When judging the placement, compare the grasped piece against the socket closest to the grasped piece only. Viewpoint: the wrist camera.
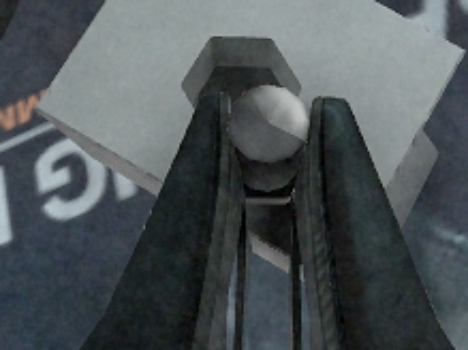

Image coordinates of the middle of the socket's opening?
(241, 86)
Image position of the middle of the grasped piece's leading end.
(265, 167)
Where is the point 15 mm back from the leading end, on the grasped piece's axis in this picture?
(268, 142)
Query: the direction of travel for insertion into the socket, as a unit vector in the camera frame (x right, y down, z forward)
[-0.02, 0.18, 0.98]
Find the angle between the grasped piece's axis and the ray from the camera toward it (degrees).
11
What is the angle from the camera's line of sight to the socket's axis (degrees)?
16
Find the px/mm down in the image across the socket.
6.7
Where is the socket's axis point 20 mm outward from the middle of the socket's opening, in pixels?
(238, 39)
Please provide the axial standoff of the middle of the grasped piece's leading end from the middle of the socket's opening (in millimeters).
2
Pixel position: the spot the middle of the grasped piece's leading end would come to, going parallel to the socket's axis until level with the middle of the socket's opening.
(265, 170)
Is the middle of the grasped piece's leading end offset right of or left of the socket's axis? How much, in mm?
3 mm right
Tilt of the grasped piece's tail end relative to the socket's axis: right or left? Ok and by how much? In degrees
0°
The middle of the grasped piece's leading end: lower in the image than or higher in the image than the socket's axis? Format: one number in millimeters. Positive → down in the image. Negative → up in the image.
+12
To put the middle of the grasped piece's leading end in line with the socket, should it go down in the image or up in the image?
Up
